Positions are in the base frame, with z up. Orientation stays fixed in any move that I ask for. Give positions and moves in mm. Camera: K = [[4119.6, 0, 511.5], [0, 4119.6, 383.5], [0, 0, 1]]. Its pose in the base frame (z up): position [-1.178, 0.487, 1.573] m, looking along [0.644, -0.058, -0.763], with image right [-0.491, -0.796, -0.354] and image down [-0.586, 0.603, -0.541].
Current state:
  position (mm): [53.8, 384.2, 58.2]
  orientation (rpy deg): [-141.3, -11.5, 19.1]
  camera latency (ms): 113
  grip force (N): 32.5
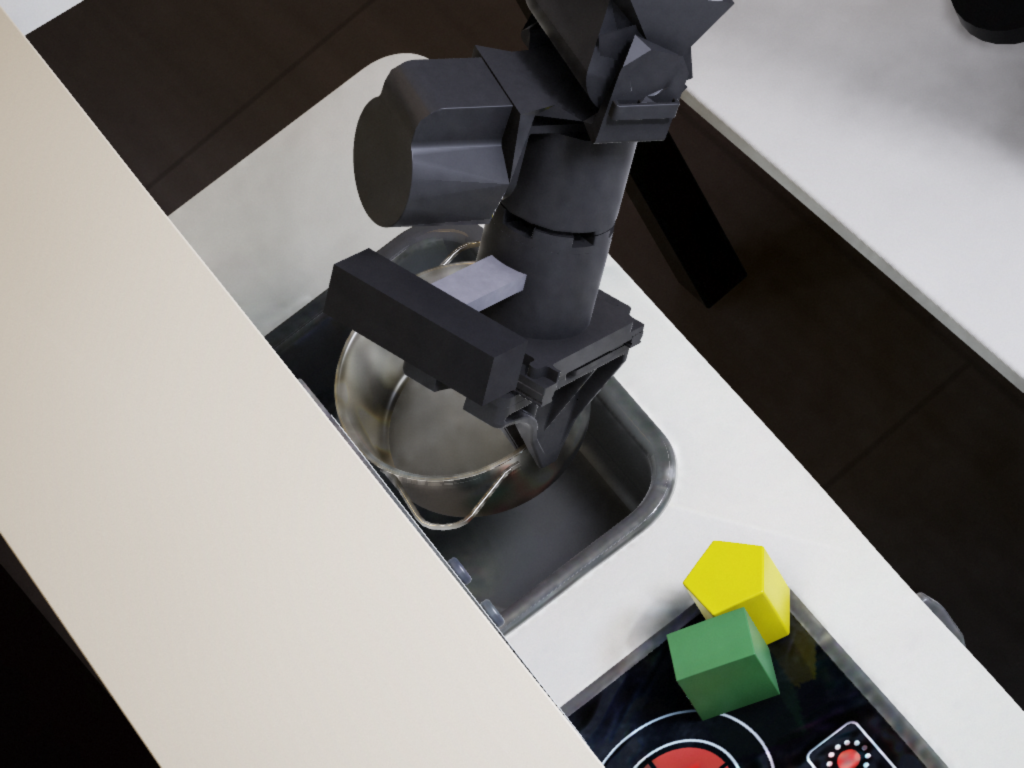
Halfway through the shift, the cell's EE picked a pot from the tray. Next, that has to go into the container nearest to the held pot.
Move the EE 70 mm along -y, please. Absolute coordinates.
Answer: [53.8, 314.2, 58.2]
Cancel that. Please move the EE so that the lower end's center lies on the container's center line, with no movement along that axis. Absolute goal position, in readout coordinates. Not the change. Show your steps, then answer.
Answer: Now at [53.8, 384.2, 58.2]
Move by [19.8, 27.4, 0.0]
x: 53.8 + 19.8 = 73.6
y: 384.2 + 27.4 = 411.6
z: 58.2 + 0.0 = 58.2
Answer: [73.6, 411.6, 58.2]
